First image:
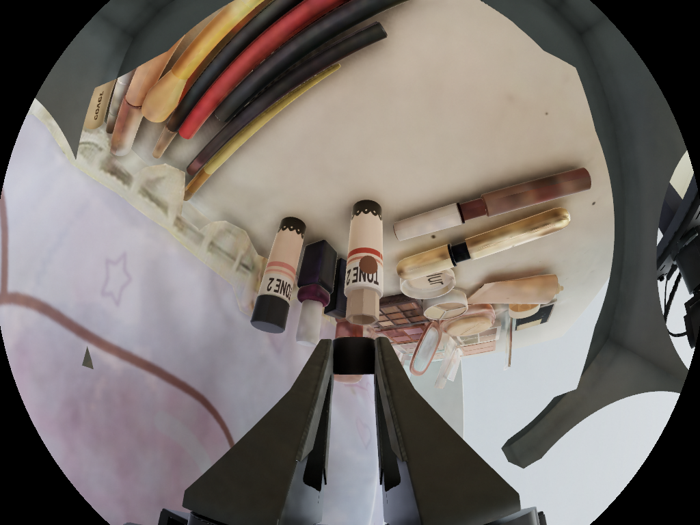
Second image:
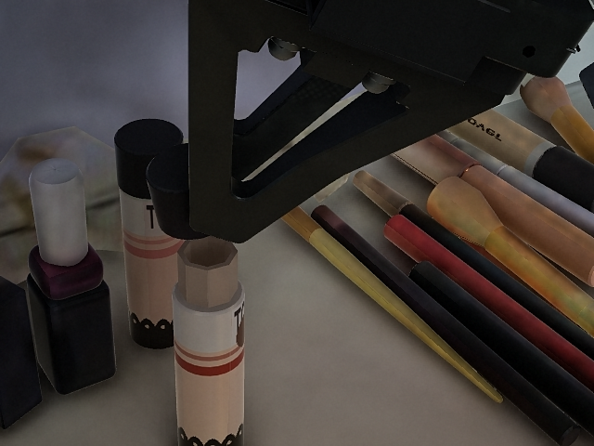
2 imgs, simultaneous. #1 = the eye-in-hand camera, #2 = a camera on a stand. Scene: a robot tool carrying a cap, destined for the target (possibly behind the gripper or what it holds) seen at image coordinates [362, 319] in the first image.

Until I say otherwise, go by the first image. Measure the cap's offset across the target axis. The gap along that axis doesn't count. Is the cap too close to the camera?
No.
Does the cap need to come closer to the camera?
Yes.
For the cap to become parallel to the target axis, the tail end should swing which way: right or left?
left
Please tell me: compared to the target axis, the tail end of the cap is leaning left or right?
right
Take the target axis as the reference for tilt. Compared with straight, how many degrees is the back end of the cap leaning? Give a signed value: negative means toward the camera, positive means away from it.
+9°
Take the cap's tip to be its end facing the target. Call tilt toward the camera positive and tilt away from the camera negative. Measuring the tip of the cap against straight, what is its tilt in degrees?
+9°
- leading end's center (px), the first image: [354, 339]
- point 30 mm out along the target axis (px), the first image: [358, 385]
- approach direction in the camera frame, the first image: [0.07, -0.82, 0.57]
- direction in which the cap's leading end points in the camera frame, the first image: [0.00, -0.90, 0.43]
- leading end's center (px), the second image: [196, 215]
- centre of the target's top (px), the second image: [207, 251]
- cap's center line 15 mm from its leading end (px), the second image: [185, 169]
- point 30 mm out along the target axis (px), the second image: [205, 152]
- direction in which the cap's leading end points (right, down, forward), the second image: [0.12, 0.75, 0.65]
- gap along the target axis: 9.0 mm
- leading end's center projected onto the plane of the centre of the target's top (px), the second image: [197, 243]
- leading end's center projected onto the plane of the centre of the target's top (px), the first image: [355, 321]
